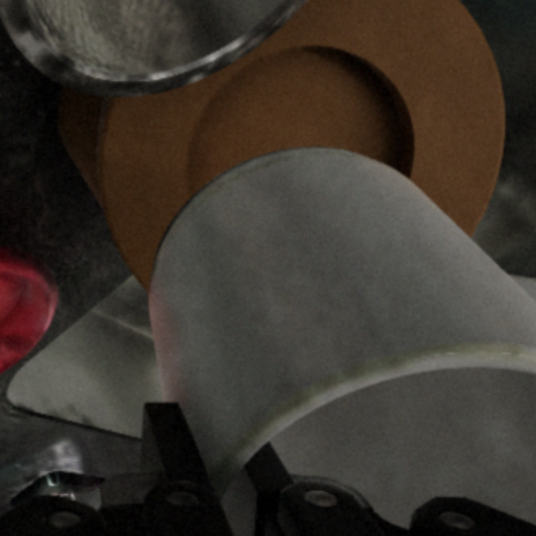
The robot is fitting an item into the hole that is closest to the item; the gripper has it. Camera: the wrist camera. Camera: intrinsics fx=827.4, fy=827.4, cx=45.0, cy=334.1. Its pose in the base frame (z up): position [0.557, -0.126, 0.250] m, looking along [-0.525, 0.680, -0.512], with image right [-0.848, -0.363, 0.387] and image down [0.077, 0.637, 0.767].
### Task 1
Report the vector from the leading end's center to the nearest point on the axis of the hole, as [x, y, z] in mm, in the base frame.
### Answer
[-17.2, -18.9, 3.2]
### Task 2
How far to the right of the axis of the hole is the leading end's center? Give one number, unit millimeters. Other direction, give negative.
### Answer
-22.7
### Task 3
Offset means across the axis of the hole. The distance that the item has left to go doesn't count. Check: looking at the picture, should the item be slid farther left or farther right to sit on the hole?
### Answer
Farther right
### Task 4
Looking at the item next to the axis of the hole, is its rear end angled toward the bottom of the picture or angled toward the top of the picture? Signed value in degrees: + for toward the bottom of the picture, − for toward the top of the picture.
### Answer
13
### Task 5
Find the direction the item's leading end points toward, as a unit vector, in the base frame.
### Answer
[-0.46, 0.19, -0.87]
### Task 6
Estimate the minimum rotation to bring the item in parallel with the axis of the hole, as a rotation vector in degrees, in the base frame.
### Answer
[10, 7, -4]
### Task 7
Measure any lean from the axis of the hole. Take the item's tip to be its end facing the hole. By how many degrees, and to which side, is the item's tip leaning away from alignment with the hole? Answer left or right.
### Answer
2 degrees, left
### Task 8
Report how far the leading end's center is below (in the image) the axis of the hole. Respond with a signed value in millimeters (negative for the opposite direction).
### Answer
12.2
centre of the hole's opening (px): (298, 164)
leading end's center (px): (285, 271)
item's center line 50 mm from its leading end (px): (342, 390)
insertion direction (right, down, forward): [0.03, -0.39, 0.92]
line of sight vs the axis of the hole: 19°
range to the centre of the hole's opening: 31.2 cm
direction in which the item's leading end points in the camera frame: [-0.01, -0.58, 0.81]
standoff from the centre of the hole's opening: 82.9 mm
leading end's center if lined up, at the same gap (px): (378, 228)
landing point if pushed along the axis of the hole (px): (231, 197)
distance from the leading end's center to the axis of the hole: 25.7 mm
